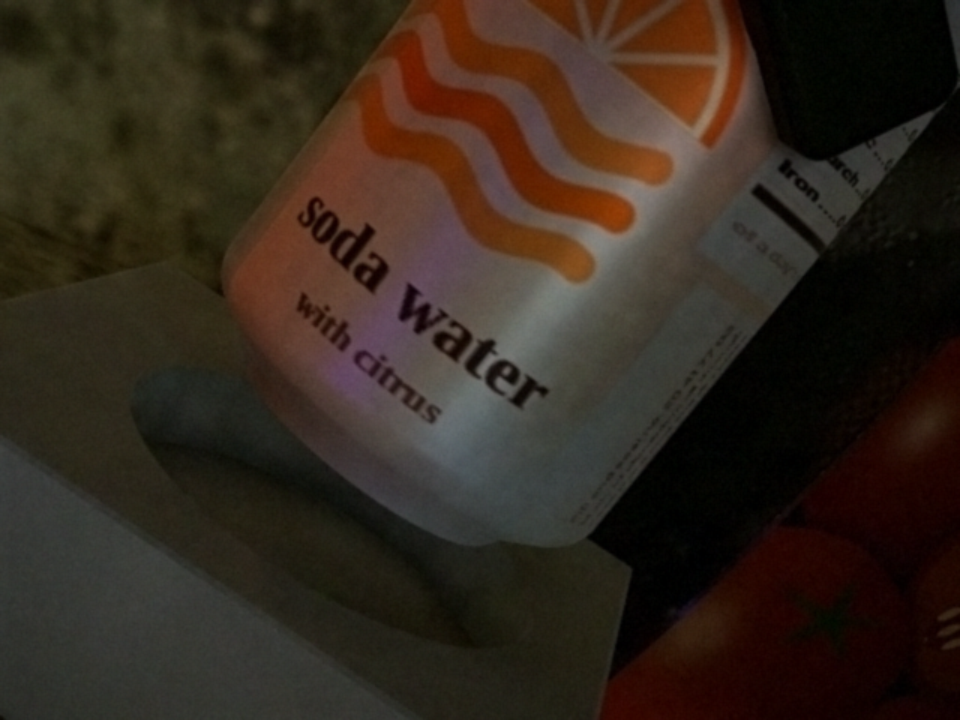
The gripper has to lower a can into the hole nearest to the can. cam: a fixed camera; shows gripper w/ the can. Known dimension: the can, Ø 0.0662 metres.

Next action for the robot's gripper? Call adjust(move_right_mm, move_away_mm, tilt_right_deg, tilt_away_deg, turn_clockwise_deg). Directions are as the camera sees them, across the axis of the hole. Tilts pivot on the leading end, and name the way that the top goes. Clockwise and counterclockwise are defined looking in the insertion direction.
adjust(0.7, 8.9, -6, -4, 0)
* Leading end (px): (368, 444)
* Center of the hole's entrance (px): (339, 498)
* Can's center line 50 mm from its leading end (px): (581, 172)
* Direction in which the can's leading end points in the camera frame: [-0.61, 0.78, 0.15]
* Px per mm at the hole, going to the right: 6.5
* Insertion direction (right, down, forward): [-0.53, 0.82, 0.22]
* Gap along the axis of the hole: 13 mm
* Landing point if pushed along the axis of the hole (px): (325, 513)
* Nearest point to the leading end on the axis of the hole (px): (381, 431)
